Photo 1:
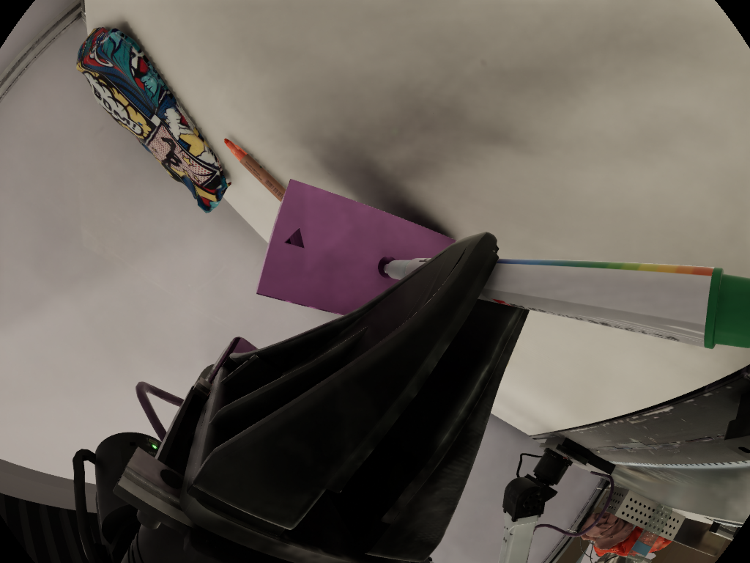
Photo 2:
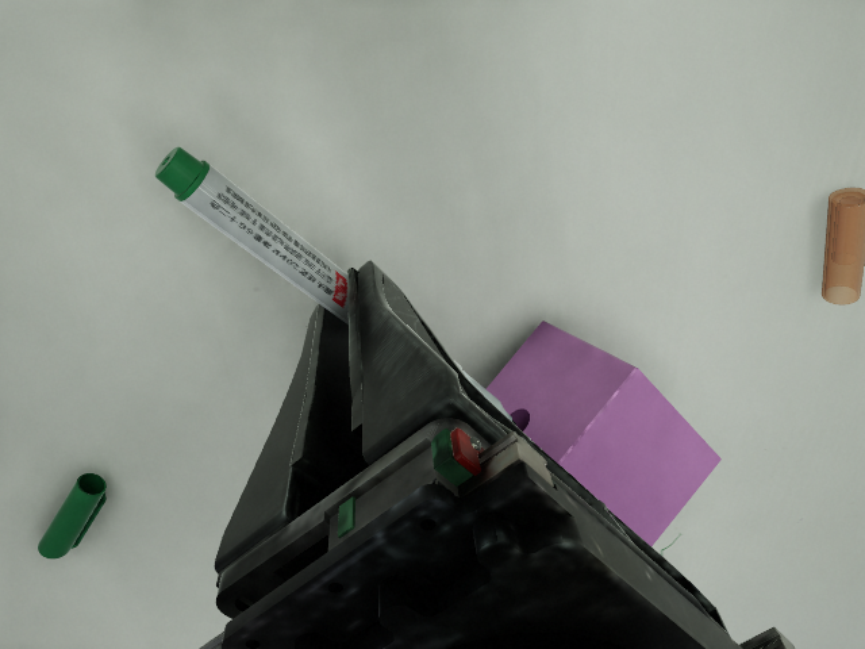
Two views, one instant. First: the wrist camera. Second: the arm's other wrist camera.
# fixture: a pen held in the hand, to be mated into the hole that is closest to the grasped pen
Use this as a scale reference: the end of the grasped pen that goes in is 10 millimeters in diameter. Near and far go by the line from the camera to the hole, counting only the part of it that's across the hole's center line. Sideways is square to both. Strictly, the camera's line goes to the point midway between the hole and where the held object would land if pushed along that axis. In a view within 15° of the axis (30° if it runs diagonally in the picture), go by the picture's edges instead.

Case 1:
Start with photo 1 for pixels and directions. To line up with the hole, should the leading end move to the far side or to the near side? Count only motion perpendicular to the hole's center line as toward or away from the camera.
Far side
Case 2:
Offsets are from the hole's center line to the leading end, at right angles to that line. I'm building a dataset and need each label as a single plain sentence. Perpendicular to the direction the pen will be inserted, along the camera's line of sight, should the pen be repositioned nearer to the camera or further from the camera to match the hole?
It should be repositioned further from the camera.
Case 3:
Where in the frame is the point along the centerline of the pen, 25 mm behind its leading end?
(407, 270)
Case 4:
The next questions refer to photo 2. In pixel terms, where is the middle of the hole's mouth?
(516, 422)
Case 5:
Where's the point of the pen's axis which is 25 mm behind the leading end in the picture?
(466, 391)
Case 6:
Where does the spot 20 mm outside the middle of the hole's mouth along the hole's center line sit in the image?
(479, 390)
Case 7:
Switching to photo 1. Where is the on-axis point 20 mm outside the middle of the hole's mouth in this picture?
(408, 266)
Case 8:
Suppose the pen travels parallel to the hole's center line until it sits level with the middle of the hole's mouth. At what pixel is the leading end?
(384, 268)
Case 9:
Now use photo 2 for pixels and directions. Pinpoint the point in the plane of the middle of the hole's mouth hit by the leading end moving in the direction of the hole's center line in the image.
(514, 427)
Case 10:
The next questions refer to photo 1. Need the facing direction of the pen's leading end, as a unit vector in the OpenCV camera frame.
[-0.33, -0.08, 0.94]
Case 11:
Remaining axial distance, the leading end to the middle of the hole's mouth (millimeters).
0.5 mm
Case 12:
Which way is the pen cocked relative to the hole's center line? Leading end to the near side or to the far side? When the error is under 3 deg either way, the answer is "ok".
Far side
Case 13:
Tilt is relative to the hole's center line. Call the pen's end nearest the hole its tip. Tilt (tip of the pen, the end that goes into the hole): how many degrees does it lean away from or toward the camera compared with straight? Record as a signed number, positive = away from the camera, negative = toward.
4°
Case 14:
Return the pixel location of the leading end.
(385, 268)
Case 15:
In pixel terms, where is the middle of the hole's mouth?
(388, 267)
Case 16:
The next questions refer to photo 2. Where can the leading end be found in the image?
(514, 427)
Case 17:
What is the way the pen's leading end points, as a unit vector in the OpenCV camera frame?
[0.64, 0.52, 0.56]
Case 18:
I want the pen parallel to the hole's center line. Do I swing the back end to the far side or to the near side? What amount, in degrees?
4 deg to the far side
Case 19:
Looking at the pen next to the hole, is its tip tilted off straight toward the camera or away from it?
Its tip is tilted off away from the camera.
